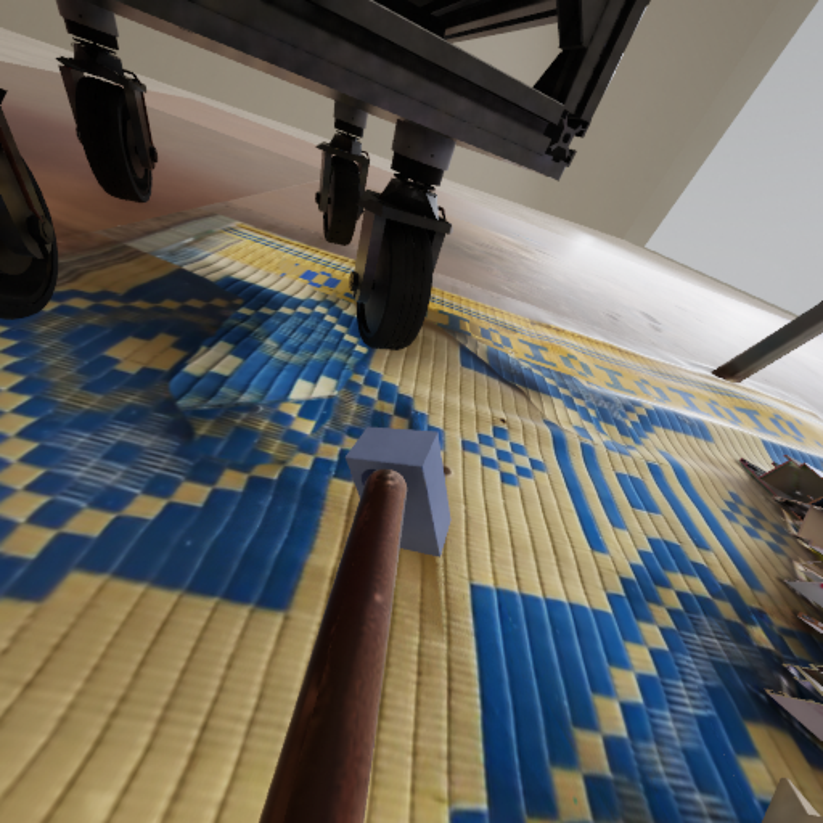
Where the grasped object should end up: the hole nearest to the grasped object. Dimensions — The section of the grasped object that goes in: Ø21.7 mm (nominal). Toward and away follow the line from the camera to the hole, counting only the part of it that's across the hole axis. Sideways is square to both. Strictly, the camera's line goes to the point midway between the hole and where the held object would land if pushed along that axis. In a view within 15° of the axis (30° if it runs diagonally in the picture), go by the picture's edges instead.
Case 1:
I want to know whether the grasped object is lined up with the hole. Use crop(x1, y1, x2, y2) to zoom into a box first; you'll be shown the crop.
crop(250, 330, 540, 620)
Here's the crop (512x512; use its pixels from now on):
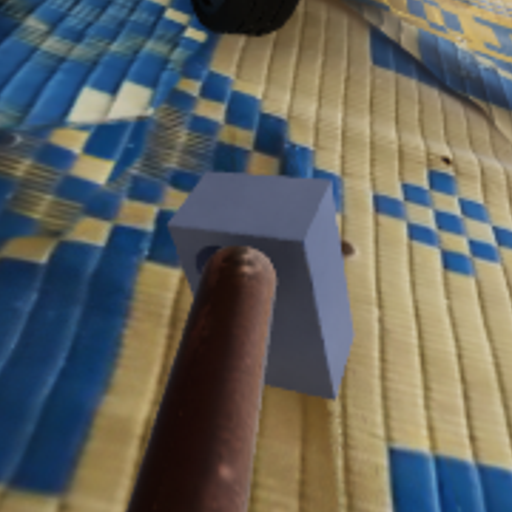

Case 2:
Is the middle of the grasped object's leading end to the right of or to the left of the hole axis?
Right

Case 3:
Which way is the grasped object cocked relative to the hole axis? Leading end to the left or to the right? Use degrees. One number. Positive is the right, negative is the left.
-11

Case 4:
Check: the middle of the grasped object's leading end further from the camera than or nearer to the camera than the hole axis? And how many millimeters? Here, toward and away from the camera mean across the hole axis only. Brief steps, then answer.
Leading end at (240, 272), hole at (228, 272)
Gap along the axis ≈ 13.3 mm
Pushed straight in, it lands at (257, 242)
Its miss has a component of 40.8 px nearer to the camera
Scale that way ≈ 1.95 px/mm
Offset = 40.8 / 1.95 = 20.9 mm
=> Nearer, 20.9 mm

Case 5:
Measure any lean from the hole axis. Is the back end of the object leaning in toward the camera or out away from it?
toward
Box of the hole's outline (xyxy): [195, 245, 263, 298]
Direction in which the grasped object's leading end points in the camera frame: [0.08, -0.45, 0.89]
